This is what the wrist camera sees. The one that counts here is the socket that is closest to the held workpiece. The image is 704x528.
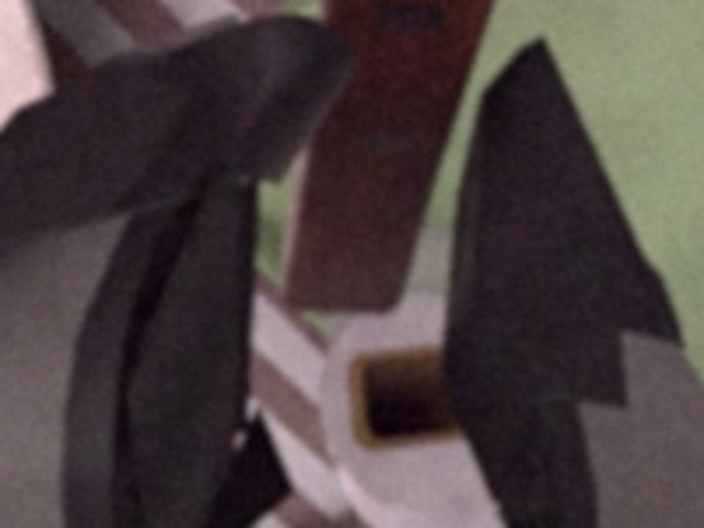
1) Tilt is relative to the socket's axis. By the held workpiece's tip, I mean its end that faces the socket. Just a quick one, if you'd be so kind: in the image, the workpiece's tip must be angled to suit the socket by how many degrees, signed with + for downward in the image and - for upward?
+3°
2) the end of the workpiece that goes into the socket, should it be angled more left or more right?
right
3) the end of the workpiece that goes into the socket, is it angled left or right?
left
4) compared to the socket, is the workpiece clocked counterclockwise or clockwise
clockwise
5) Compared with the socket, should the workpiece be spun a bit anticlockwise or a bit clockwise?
anticlockwise
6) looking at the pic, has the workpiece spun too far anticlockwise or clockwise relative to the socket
clockwise
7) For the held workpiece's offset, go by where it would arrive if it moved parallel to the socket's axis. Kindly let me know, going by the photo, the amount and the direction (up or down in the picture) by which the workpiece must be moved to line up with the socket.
Up, 2.7 mm
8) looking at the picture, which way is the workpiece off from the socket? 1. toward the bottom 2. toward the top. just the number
1
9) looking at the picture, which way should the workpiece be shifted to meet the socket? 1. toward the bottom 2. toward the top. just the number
2
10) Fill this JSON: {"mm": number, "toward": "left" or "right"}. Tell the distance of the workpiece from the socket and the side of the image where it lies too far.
{"mm": 9.6, "toward": "left"}
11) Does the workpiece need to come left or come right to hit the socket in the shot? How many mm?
Right, 9.6 mm
